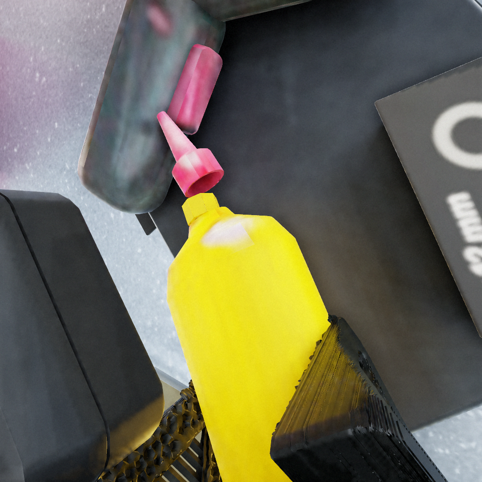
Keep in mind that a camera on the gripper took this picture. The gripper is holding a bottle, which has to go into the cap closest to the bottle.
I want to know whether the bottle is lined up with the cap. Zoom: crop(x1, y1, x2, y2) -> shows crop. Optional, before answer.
crop(100, 120, 290, 310)
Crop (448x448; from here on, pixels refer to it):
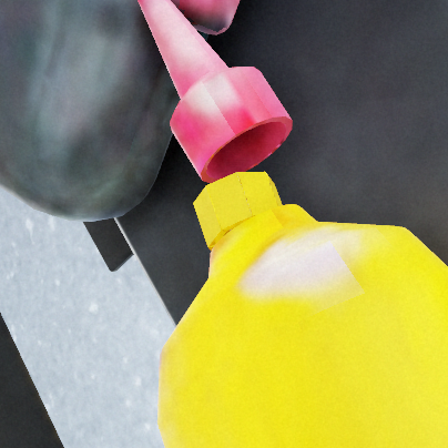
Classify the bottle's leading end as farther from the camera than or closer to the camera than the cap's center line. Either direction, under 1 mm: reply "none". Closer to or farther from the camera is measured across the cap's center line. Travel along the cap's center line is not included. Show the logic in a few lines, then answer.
Leading end at (234, 193), cap at (246, 149)
Gap along the axis ≈ 5.3 mm
Pushed straight in, it lands at (219, 169)
Its miss has a component of 2.9 px farther from the camera
Scale that way ≈ 1.85 px/mm
Offset = 2.9 / 1.85 = 1.6 mm
Answer: farther
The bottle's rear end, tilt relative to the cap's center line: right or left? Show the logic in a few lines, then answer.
Leading end at (234, 193)
30 mm back along its center line: (287, 342)
If it were straight, that would be at (319, 333)
The difference has a component of 30.3 px left
At about 5.77 px/mm, that's 30.3 / 5.77 = 5.3 mm
Its rear end leans asin(5.3 / 30) = 10° that way, so its leading end points right
Answer: left
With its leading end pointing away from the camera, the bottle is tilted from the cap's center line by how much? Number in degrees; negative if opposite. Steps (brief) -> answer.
If it were straight, the bottle would be seen about 73° from end-on
It's seen about 63° from end-on
Its rear end leans 73 - 63 = 10° closer to the camera, so its leading end points farther from the camera
Answer: 10
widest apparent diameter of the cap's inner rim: 92 px
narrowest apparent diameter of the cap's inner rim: 31 px
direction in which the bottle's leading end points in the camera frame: [-0.34, -0.88, 0.33]
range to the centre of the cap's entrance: 16.2 cm
